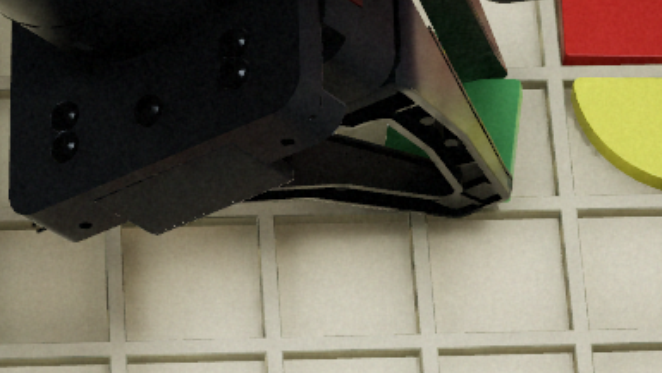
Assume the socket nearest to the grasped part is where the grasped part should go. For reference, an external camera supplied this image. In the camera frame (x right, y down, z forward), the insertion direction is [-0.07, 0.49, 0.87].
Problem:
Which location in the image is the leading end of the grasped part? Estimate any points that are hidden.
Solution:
(453, 144)
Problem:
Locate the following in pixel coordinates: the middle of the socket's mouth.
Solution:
(486, 138)
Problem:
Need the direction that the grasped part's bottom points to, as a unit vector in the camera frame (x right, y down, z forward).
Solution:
[0.13, 0.48, 0.87]
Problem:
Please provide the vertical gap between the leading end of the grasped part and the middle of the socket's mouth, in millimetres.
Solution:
5 mm
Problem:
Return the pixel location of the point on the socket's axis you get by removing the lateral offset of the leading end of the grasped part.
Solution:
(489, 124)
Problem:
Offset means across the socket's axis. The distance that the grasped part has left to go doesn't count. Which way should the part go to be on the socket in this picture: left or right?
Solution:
right
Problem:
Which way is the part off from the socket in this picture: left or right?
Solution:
left
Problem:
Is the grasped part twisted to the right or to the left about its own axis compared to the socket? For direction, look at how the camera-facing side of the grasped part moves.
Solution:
left
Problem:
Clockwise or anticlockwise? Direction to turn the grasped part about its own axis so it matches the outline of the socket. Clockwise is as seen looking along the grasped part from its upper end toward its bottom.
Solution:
anticlockwise
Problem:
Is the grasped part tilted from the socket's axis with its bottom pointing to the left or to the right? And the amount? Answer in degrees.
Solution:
right, 11 deg
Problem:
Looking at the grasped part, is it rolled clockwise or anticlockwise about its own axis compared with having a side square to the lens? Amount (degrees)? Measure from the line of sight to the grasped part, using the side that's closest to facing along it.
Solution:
clockwise, 16 deg
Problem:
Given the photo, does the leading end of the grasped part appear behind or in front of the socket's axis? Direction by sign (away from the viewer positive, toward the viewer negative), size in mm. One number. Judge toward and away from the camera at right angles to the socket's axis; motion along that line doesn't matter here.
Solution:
-6
